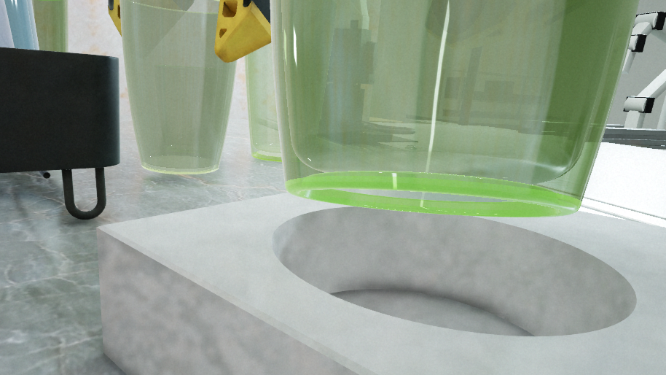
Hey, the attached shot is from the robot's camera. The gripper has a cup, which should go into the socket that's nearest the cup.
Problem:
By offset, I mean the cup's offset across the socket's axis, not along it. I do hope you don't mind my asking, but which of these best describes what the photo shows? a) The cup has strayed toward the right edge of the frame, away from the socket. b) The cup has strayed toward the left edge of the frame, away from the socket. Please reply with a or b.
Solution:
b
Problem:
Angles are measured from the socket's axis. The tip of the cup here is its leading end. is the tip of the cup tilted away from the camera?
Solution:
no
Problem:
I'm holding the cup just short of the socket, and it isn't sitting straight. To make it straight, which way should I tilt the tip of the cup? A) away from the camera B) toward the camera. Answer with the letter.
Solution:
A
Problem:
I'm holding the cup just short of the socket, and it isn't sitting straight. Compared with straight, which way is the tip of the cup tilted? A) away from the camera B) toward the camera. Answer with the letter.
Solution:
B
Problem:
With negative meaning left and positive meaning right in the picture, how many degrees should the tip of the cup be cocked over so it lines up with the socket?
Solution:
-4°
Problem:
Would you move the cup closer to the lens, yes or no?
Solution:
Yes
